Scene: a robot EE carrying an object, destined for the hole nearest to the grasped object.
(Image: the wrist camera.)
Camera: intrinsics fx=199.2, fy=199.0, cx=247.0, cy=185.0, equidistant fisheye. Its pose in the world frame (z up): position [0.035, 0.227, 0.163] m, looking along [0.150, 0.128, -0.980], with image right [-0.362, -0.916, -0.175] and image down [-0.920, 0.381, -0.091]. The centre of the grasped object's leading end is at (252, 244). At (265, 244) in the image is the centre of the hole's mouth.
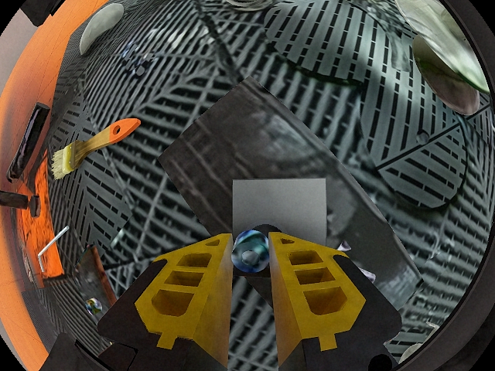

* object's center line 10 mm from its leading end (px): (250, 254)
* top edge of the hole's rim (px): (265, 224)
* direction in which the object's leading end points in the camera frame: [0.08, -0.24, 0.97]
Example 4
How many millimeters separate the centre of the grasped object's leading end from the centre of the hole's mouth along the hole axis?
Unclear from nearly end-on: probably 7 to 19 mm. A side view would settle it.
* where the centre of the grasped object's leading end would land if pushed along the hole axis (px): (254, 241)
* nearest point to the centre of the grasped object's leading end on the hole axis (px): (264, 247)
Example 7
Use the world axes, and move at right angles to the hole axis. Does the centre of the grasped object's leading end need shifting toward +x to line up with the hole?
no
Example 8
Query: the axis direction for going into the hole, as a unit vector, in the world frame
[0.00, 0.00, -1.00]
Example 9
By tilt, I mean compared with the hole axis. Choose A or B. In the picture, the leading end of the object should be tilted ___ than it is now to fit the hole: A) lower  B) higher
A
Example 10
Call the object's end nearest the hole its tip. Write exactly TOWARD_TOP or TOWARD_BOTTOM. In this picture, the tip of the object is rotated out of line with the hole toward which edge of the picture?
TOWARD_TOP
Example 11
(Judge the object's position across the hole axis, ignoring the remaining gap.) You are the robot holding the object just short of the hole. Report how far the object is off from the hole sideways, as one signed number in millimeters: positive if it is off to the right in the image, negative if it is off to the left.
-6.3 mm
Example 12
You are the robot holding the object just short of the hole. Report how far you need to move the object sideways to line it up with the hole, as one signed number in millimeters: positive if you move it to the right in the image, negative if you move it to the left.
+6.3 mm
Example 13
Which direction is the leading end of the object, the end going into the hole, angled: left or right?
left
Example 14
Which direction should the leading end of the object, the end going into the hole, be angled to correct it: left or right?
right
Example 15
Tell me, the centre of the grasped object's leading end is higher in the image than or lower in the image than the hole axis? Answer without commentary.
higher
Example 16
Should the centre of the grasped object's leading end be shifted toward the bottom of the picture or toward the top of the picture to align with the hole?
down
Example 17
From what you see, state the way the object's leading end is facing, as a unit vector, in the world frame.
[0.34, -0.04, -0.94]
